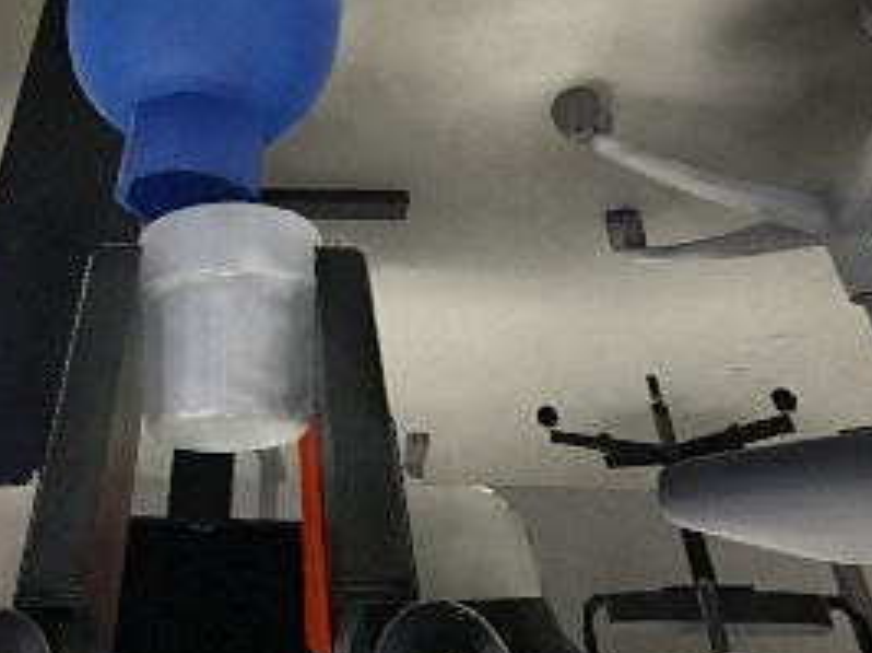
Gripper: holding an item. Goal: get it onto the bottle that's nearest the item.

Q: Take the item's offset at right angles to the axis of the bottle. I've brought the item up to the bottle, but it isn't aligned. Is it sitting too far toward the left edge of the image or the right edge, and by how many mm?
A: The right edge, 6.4 mm

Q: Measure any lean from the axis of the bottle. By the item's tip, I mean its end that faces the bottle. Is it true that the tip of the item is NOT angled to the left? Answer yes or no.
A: no

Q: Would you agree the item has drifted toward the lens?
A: No

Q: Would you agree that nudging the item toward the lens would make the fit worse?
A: No

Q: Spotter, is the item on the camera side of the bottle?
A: No
